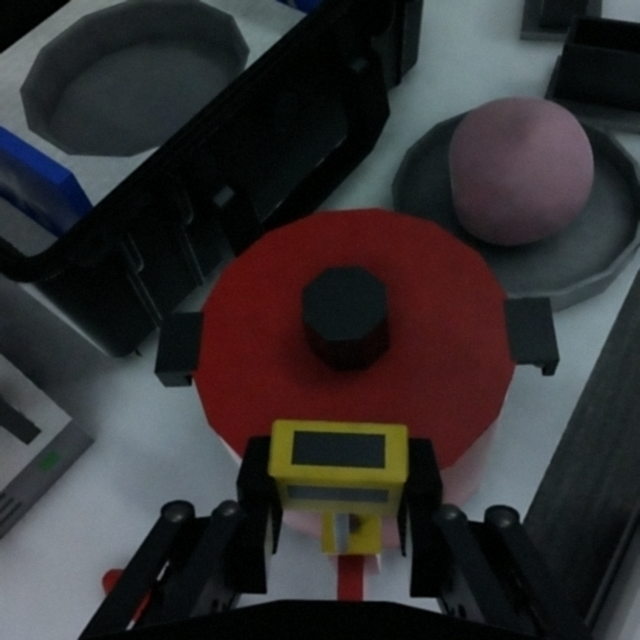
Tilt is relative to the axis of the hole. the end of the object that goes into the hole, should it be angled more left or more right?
right
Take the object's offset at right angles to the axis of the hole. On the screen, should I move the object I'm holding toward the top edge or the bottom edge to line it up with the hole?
top
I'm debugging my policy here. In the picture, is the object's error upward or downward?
Downward
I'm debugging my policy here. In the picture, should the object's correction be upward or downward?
Upward
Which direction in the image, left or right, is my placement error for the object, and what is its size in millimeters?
Left, 3 mm
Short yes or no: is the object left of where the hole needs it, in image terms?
Yes
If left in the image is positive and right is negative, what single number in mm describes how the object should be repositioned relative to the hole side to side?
-3 mm
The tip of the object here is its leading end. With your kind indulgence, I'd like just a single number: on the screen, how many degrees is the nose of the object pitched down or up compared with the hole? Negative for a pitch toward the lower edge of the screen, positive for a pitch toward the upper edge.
-5°
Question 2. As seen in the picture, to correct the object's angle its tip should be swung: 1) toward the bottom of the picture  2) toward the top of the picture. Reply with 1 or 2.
2
